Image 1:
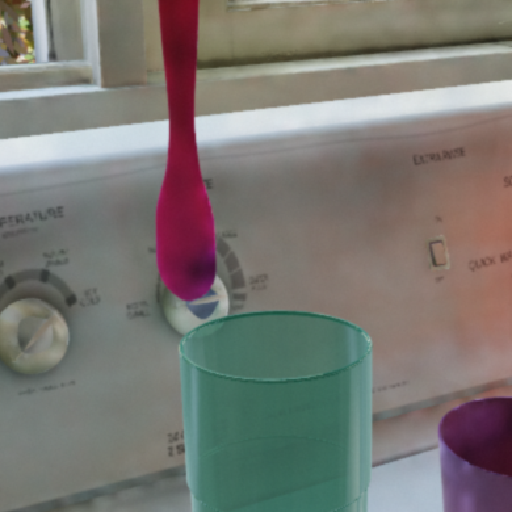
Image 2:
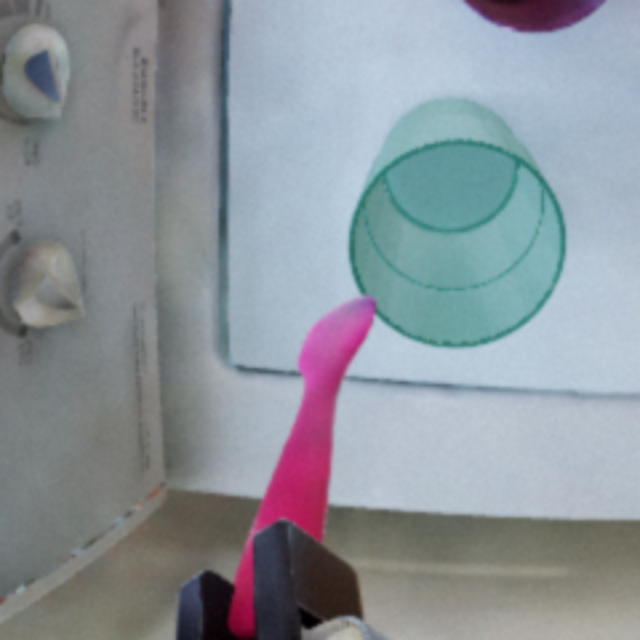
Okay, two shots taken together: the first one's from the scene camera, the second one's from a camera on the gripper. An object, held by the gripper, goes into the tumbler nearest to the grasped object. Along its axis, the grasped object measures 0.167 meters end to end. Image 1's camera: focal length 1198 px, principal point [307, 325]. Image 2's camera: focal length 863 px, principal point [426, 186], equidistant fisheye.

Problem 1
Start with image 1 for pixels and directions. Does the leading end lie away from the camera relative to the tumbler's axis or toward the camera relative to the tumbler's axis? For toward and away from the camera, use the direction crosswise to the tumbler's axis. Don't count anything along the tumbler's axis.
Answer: away

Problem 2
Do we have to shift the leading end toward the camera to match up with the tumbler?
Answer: yes

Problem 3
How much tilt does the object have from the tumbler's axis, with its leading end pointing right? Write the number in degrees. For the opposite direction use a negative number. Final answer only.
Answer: -0.5

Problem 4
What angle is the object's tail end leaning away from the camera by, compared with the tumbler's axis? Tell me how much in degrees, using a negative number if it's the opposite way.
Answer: -0.3
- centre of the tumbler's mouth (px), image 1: [275, 343]
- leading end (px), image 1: [187, 299]
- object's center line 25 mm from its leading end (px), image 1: [185, 242]
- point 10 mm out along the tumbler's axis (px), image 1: [275, 320]
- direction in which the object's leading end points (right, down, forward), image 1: [0.00, 0.94, 0.35]
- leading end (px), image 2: [344, 305]
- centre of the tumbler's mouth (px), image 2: [457, 247]
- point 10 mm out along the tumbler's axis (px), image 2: [458, 255]
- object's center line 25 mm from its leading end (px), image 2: [337, 332]
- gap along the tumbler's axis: 1.14 cm
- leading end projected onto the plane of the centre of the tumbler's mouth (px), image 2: [347, 294]
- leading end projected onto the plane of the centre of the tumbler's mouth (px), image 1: [188, 325]

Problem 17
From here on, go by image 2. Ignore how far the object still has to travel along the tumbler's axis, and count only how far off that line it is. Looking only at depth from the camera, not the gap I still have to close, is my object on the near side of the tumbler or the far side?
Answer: It's on the far side.

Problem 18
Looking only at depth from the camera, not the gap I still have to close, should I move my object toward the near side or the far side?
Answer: Toward the near side.
